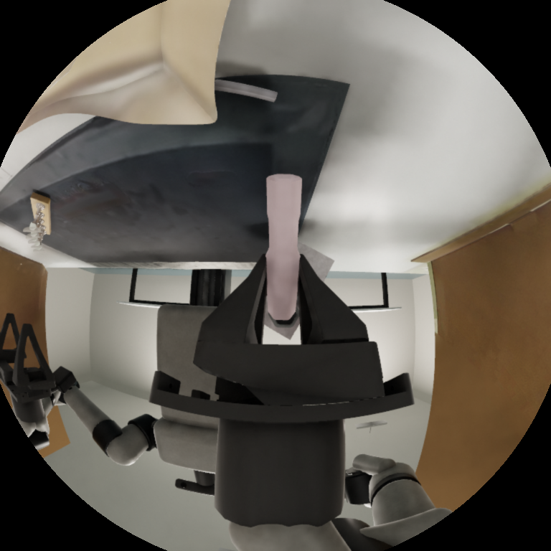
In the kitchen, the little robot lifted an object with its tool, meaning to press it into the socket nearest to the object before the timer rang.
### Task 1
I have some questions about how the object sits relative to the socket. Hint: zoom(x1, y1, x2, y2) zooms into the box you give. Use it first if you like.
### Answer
zoom(160, 200, 380, 420)
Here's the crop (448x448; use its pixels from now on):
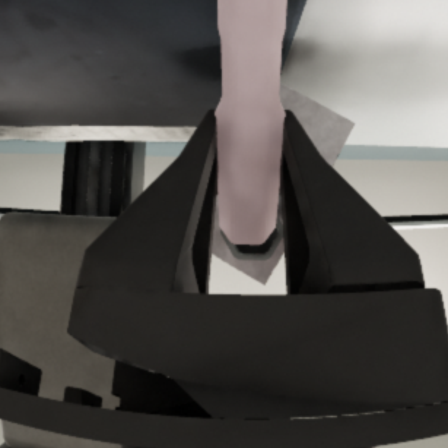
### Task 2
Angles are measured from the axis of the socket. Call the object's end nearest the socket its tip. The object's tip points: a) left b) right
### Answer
a
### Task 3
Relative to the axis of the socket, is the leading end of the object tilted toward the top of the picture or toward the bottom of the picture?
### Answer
down
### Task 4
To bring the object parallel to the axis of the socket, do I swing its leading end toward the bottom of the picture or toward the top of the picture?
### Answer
up
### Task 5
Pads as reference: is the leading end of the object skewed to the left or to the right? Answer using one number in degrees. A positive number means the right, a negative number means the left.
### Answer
0
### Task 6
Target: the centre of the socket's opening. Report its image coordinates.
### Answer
(252, 230)
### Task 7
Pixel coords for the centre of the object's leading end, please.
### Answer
(247, 227)
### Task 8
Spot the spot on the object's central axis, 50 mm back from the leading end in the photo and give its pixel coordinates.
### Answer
(249, 122)
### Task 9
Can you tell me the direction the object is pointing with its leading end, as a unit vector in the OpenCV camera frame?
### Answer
[0.00, 0.79, 0.61]
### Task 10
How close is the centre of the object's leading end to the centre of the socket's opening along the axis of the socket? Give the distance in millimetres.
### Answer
Hard to tell from nearly end-on: about 31 to 53 mm. A look from the side would help.
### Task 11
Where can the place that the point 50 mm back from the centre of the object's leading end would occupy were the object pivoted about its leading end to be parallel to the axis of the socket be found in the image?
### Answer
(238, 219)
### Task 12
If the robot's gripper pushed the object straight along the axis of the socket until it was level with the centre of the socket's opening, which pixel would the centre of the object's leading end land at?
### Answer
(251, 230)
